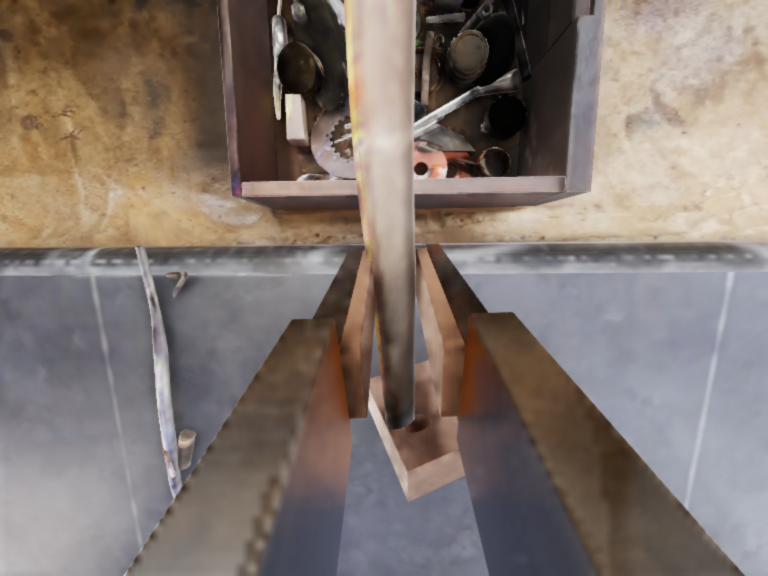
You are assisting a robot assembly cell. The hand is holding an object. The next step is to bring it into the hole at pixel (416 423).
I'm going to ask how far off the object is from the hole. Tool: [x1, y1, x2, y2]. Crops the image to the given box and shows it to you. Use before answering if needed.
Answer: [260, 296, 540, 576]
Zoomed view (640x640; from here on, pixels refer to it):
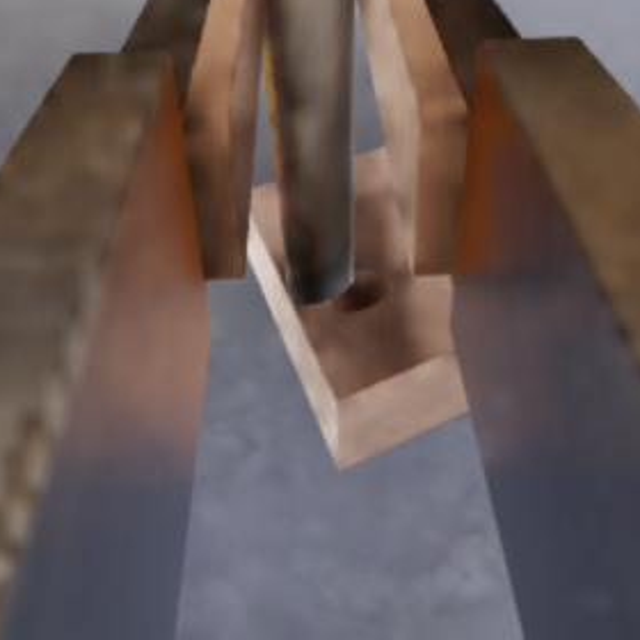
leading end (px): (321, 293)
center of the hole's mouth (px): (358, 290)
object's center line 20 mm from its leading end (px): (317, 193)
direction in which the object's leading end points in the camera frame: [0.05, 0.92, 0.39]
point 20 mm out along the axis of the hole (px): (357, 213)
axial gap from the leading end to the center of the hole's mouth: 18.8 mm
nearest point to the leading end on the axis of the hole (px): (357, 217)
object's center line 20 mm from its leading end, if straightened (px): (316, 198)
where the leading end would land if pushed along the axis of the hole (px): (324, 368)
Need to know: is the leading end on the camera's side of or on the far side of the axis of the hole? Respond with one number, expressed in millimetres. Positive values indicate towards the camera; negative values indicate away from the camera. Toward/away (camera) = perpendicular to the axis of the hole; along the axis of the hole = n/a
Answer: 15.7
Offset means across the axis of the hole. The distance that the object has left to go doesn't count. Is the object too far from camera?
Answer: No
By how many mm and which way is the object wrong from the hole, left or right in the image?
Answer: 6.5 mm left
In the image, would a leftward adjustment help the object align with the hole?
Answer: No
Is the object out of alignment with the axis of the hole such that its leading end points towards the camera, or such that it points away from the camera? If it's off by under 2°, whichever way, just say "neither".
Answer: towards
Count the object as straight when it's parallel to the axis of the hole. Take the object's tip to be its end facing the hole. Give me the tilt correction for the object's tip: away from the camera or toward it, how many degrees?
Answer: Away from the camera, 3°
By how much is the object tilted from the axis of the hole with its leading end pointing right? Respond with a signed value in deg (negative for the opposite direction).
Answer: 0
